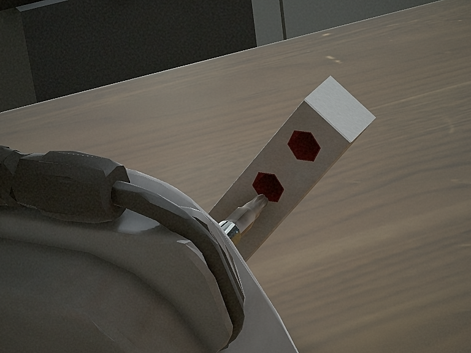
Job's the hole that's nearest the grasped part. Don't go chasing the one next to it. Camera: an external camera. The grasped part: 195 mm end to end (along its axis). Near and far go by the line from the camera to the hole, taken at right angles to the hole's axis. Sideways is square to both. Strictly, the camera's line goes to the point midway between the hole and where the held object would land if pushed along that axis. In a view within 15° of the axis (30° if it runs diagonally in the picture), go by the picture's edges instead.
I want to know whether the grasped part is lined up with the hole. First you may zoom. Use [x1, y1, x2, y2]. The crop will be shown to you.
[200, 150, 300, 250]
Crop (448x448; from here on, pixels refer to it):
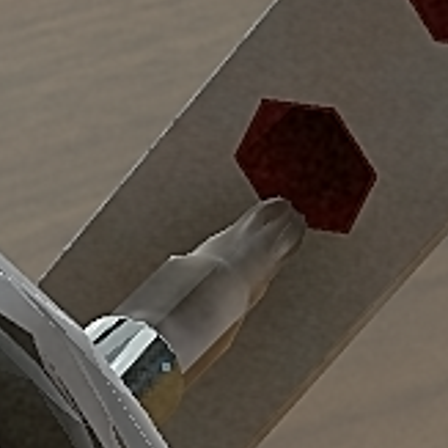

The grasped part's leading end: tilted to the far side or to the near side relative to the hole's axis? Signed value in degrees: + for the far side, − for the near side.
0

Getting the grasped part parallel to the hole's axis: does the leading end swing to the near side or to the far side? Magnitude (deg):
0°
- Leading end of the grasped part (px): (289, 214)
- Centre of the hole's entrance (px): (305, 166)
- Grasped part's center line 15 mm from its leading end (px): (193, 307)
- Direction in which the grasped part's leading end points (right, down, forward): [0.46, -0.42, 0.78]
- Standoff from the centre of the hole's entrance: 3.7 mm
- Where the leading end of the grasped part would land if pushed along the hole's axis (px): (312, 192)
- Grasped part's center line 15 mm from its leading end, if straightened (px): (193, 307)
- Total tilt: 0°
